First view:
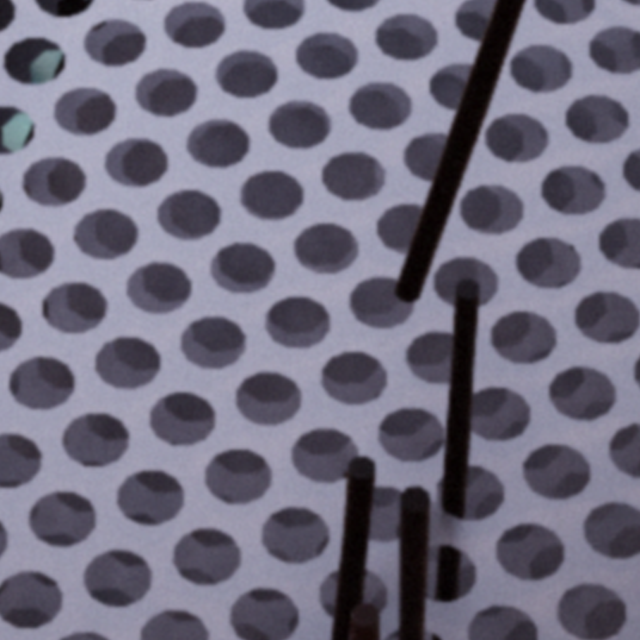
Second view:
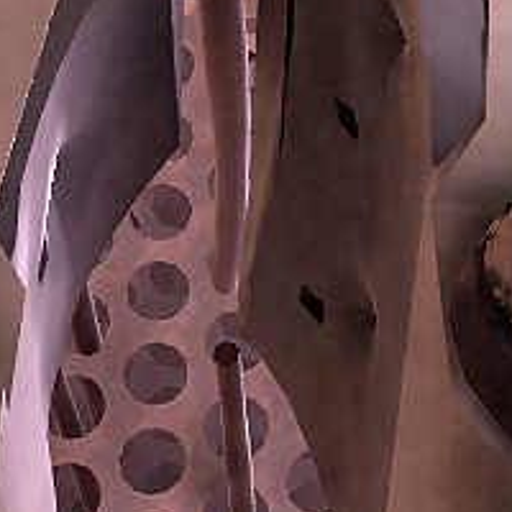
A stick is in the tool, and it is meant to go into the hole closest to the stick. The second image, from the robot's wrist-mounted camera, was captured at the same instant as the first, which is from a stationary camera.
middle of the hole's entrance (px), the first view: (382, 514)
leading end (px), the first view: (407, 293)
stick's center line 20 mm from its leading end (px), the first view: (449, 172)
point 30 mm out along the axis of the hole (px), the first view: (389, 367)
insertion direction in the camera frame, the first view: [0.04, 0.56, 0.83]
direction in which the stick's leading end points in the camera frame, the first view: [-0.16, 0.60, 0.78]
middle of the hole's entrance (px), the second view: (236, 427)
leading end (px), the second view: (226, 281)
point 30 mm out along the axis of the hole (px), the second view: (229, 321)
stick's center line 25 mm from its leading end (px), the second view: (221, 217)
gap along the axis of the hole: 44 mm
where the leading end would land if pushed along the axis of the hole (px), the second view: (235, 439)
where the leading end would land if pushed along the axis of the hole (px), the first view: (395, 511)
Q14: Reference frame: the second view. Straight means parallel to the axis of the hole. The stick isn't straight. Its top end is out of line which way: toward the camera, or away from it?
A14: toward
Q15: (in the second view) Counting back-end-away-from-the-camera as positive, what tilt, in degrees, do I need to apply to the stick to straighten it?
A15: 12 degrees
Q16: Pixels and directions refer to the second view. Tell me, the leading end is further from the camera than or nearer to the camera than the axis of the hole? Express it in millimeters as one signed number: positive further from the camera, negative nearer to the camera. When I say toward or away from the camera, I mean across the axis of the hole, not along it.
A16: -2
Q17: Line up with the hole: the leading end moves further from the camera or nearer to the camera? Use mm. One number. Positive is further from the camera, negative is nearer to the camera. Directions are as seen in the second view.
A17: 2
